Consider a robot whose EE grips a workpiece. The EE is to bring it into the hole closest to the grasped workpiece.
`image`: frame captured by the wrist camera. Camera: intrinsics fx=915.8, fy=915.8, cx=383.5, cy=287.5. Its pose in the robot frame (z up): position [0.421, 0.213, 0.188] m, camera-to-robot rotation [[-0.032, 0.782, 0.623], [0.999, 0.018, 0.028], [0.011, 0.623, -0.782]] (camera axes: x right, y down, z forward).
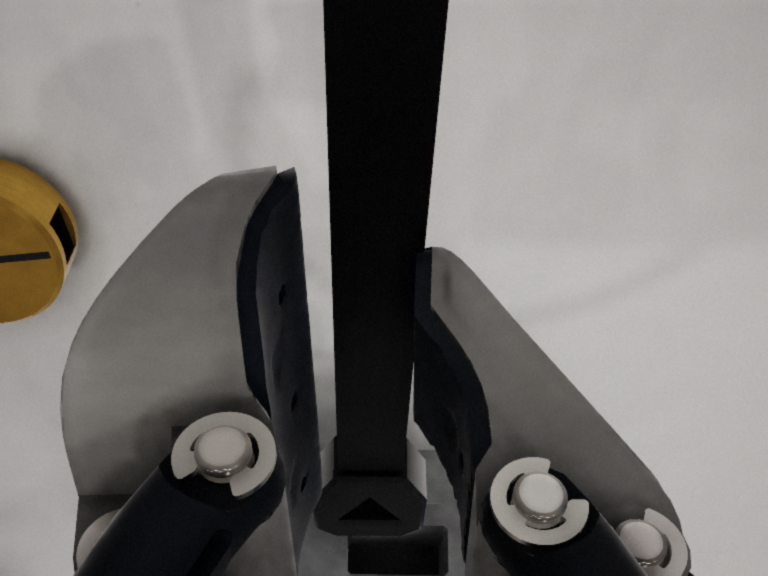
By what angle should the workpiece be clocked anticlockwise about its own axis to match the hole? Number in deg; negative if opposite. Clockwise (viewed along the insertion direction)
-1
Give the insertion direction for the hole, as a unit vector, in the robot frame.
[0.90, 0.00, -0.43]
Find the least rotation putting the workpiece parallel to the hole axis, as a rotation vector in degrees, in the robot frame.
[0, 11, 0]
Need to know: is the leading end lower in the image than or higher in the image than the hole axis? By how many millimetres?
Higher, 3.3 mm
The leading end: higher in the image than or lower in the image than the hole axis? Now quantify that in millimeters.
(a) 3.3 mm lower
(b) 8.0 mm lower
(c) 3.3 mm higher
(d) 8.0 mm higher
c
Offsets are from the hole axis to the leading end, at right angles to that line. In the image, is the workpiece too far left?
Yes
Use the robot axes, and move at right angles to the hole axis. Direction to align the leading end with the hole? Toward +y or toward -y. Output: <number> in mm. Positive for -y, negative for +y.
-7.2
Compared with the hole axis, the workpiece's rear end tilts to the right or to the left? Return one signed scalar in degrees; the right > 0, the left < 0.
0
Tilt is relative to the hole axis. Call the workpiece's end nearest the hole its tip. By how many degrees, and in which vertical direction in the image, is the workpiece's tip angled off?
11° down
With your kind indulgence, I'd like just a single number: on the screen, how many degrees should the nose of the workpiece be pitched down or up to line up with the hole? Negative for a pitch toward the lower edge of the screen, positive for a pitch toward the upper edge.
+11°
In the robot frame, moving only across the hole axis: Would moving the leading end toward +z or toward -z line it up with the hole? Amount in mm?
+z, 3.0 mm
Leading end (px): [368, 514]
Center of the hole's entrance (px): [397, 549]
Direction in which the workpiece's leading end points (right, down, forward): [-0.03, 0.60, 0.80]
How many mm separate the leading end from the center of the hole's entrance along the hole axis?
Can't tell exactly from nearly end-on: probably 15 to 38 mm. A side view would settle it.
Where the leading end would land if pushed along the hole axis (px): [366, 534]
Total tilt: 11 deg
